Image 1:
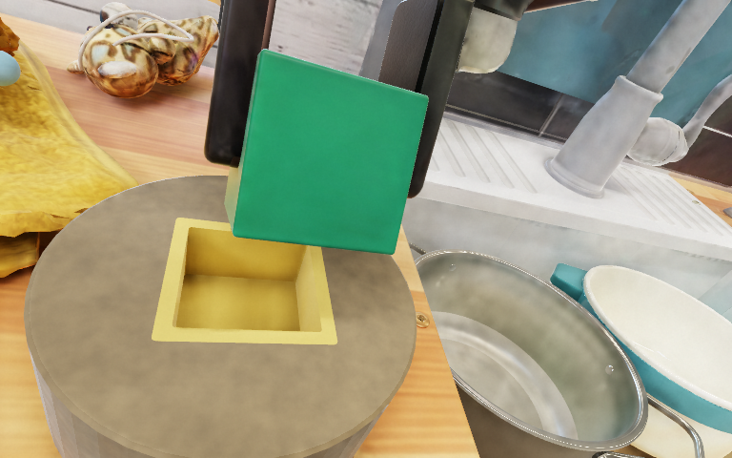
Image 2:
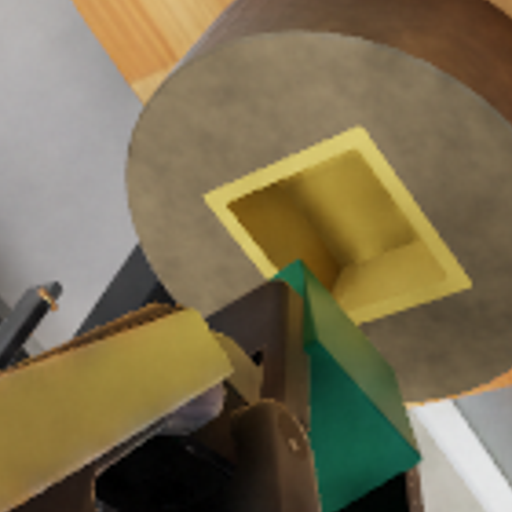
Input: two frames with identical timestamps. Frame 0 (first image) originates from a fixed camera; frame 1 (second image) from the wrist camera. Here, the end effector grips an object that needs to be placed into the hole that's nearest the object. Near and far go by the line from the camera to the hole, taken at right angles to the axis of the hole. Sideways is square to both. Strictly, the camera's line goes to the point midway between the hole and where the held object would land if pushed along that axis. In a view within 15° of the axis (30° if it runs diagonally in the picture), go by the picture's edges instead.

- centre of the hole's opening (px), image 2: [335, 240]
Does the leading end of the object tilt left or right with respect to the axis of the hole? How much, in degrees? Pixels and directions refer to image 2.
left, 16 deg
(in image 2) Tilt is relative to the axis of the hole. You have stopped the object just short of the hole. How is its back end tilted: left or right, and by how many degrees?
Right, 16°
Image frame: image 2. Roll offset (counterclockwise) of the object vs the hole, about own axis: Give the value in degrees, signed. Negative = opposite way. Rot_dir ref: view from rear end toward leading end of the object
2
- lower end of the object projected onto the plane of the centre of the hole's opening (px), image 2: [321, 277]
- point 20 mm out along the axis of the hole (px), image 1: [266, 212]
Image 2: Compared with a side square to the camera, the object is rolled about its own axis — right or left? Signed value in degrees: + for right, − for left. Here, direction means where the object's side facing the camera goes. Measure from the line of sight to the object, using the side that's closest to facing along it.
-30
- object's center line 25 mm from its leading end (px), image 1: [324, 103]
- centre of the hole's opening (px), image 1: [251, 276]
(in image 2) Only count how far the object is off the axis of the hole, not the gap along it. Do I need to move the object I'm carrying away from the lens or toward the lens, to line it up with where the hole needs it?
I need to move it toward the lens.
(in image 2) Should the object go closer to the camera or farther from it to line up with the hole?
Closer
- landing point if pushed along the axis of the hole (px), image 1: [279, 303]
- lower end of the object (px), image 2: [281, 359]
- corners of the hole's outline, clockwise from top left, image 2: [224, 203], [356, 146], [450, 278], [317, 322]
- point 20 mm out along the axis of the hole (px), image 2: [302, 310]
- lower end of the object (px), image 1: [301, 228]
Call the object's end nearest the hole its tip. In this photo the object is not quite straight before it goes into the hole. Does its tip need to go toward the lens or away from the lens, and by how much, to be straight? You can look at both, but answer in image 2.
Toward the lens, 23°
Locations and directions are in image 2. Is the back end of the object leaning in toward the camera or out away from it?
toward
